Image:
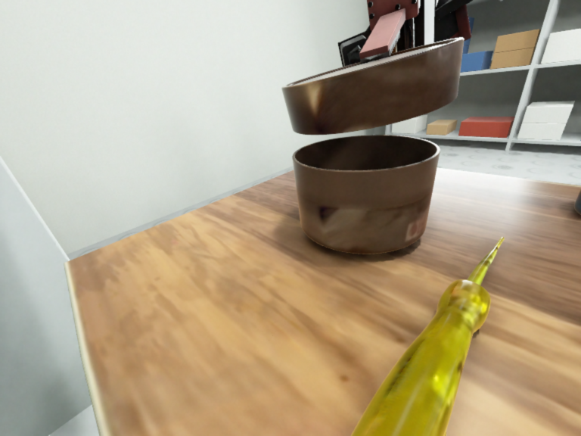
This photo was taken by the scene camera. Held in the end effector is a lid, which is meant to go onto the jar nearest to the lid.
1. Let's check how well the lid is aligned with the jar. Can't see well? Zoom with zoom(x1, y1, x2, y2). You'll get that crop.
zoom(200, 0, 530, 330)
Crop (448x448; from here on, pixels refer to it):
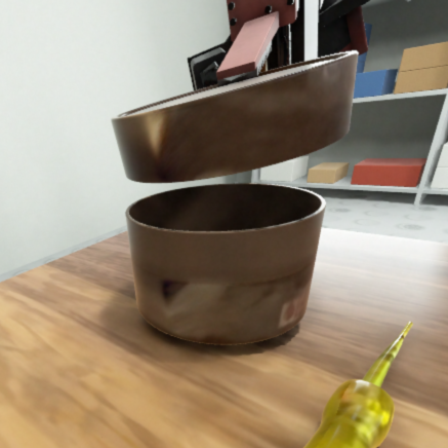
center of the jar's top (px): (218, 202)
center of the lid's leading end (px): (225, 149)
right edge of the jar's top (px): (323, 197)
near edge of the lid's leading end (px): (227, 175)
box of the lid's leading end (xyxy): [125, 120, 348, 183]
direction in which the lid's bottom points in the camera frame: [0.24, 0.83, 0.49]
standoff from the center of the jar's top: 25.4 mm
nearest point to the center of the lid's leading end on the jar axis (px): (219, 149)
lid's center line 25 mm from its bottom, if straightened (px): (227, 87)
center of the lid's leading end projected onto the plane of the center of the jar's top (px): (223, 203)
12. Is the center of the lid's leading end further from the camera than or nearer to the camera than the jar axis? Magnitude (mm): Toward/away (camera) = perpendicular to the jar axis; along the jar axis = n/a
nearer, 2.6 mm
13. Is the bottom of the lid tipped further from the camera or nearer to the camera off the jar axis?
further
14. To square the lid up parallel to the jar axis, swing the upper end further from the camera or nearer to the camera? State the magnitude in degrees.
further, 4°
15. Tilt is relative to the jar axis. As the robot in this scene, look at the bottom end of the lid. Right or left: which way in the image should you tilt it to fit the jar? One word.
left
